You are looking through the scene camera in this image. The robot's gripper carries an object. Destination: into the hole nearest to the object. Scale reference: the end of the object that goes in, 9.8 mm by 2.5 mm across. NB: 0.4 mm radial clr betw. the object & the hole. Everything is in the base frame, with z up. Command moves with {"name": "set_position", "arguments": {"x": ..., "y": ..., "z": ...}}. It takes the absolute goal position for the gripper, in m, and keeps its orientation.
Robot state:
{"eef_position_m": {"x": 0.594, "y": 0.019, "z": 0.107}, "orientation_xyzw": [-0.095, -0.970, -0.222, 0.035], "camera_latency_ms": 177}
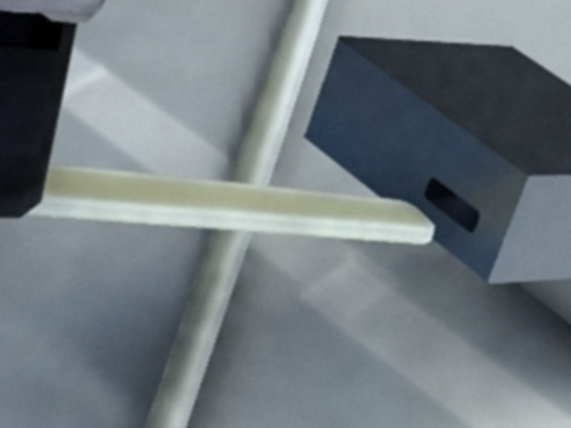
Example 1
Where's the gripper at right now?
{"x": 0.594, "y": 0.019, "z": 0.107}
